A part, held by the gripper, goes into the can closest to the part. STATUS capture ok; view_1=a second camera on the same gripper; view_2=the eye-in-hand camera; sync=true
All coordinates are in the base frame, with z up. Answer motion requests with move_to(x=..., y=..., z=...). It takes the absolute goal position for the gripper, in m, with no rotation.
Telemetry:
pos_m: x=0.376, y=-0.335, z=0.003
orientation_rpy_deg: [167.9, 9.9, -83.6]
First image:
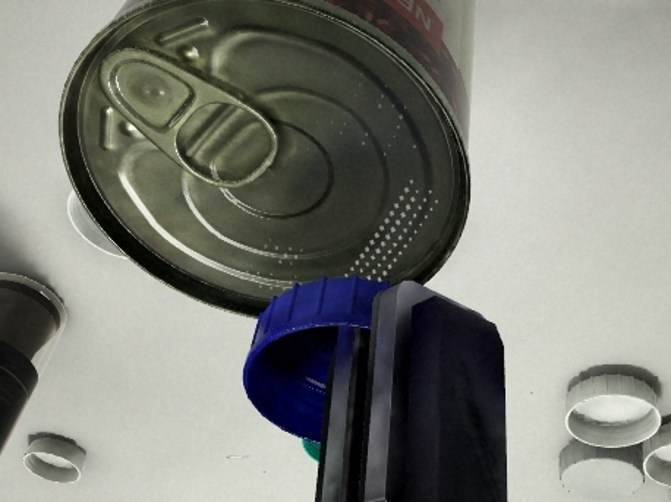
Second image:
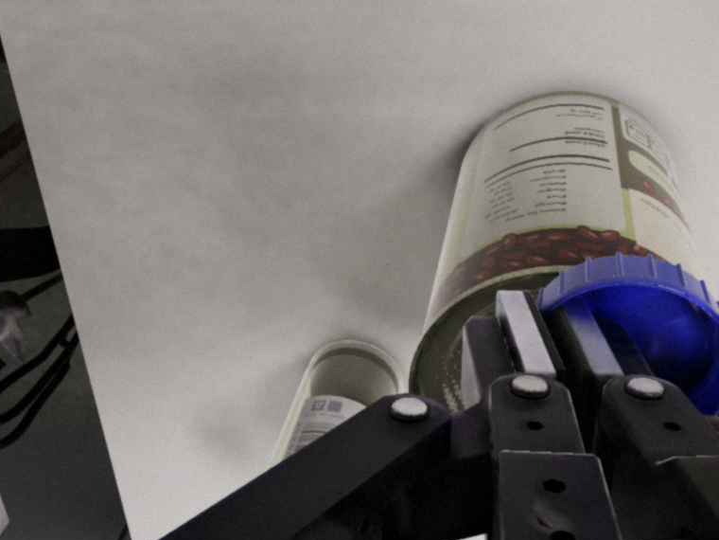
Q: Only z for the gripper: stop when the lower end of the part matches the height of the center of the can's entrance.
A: move_to(x=0.376, y=-0.335, z=-0.009)
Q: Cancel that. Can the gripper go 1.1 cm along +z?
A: move_to(x=0.376, y=-0.335, z=0.014)
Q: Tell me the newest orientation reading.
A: [167.9, 9.9, -83.6]
